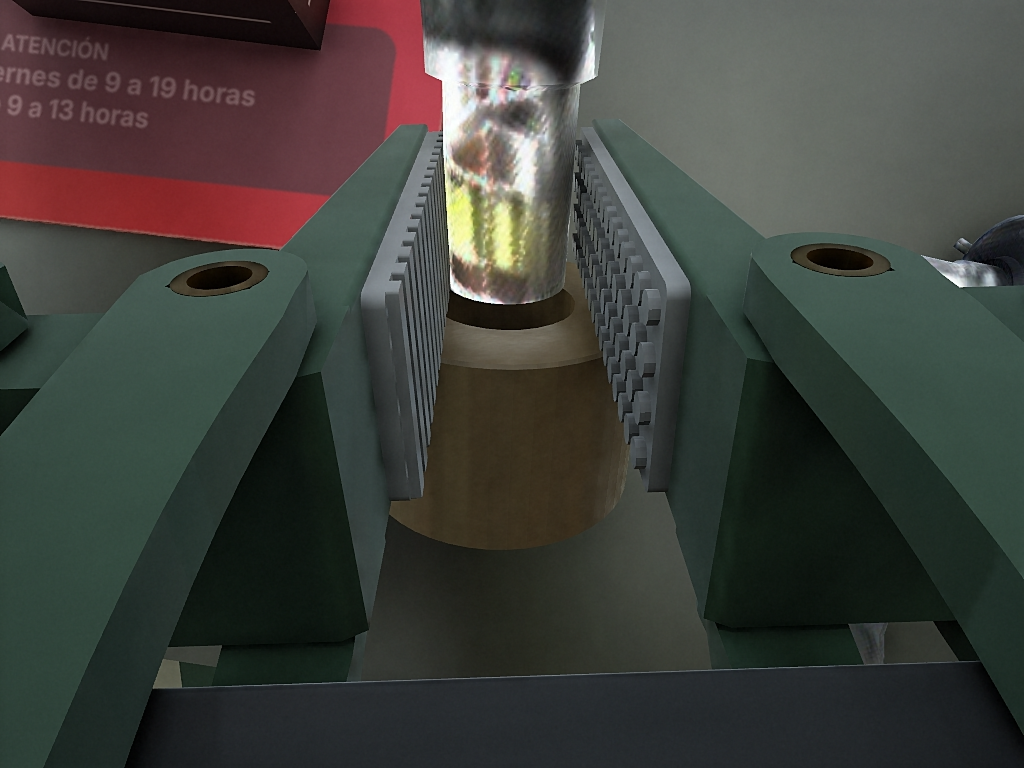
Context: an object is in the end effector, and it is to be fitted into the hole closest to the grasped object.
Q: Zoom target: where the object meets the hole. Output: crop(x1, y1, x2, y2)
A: crop(260, 0, 880, 620)
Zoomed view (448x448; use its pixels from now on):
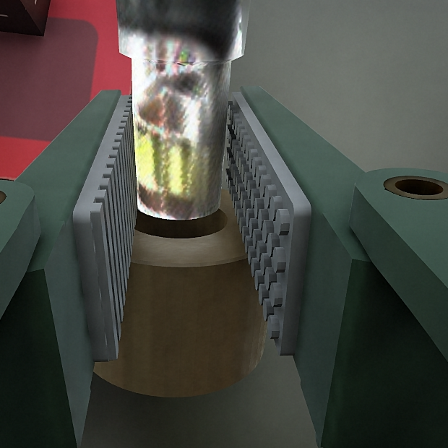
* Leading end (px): (177, 202)
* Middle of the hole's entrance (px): (175, 216)
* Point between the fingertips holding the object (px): (181, 143)
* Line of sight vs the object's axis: 68.6 degrees
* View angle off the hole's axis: 68.0 degrees
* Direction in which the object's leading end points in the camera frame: [-0.03, 0.87, 0.50]
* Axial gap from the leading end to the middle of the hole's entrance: 6.0 mm
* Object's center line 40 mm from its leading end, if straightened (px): (183, 11)
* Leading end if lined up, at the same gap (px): (175, 193)
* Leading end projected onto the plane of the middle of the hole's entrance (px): (176, 226)

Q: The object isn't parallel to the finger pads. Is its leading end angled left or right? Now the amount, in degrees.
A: Left, 2.8 degrees

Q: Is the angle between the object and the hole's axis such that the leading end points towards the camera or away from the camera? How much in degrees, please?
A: Away, 0.9 degrees

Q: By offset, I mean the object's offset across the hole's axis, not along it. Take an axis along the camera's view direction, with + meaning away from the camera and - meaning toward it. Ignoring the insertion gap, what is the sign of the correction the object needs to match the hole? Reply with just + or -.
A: +

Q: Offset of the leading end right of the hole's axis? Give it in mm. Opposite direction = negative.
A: 0.4
